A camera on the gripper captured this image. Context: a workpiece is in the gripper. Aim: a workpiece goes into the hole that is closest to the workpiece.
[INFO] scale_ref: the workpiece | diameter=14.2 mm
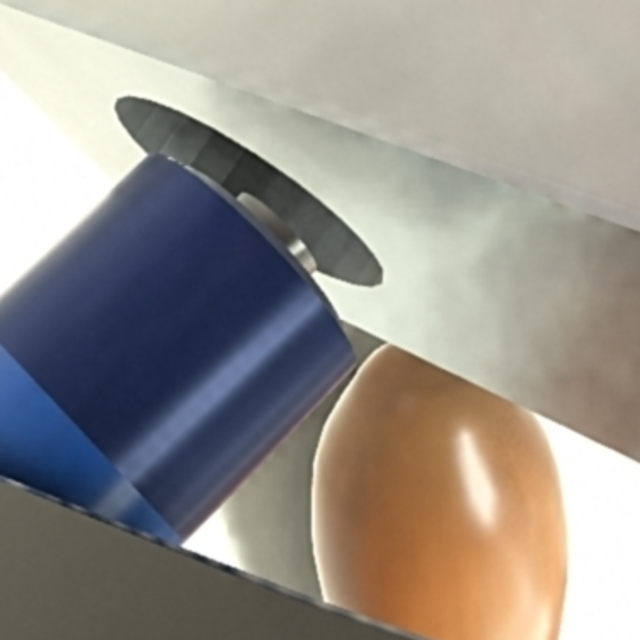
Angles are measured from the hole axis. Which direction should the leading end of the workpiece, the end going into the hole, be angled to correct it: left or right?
left
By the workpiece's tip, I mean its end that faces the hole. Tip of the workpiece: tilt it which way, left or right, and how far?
12° to the left
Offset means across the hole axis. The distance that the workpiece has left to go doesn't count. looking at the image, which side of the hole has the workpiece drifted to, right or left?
right
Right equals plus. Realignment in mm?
-2.5 mm
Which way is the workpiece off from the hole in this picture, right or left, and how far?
Right, 2.5 mm
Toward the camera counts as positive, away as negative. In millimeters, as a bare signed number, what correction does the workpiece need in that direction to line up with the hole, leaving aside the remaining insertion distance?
-9.0
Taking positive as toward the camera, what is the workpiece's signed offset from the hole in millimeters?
+9.0 mm
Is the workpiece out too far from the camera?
No
